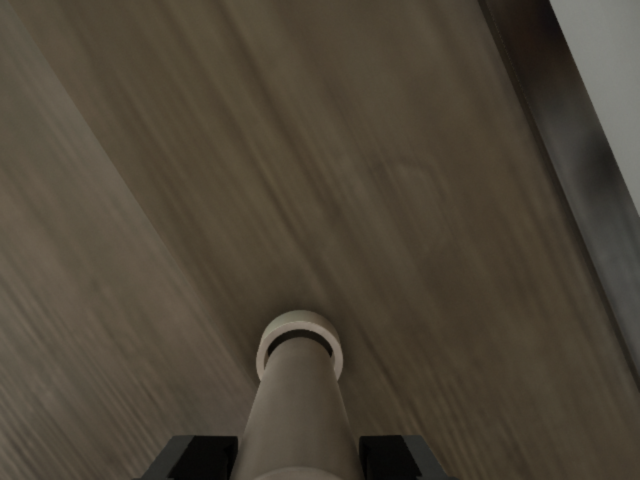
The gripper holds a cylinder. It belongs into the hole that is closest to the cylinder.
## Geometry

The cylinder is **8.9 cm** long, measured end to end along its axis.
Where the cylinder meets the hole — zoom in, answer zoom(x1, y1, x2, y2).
zoom(170, 240, 410, 480)
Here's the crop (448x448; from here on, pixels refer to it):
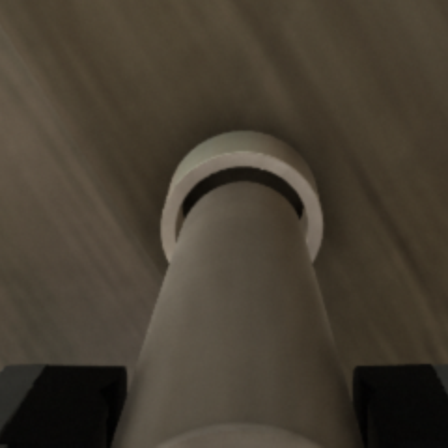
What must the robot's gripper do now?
Tilt the cylinder's tail end 11 deg to the far side, pivoting on its leading end. Then slide it straight in.
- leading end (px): (241, 244)
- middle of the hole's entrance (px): (241, 229)
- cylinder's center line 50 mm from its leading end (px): (237, 362)
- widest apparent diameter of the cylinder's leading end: 129 px
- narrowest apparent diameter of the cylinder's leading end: 123 px
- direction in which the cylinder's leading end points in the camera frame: [-0.05, 0.04, 1.00]
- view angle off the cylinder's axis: 20 deg
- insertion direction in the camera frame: [-0.05, -0.15, 0.99]
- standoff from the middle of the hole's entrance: 7.2 mm
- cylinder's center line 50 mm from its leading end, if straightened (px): (236, 422)
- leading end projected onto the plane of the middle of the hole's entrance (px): (242, 228)
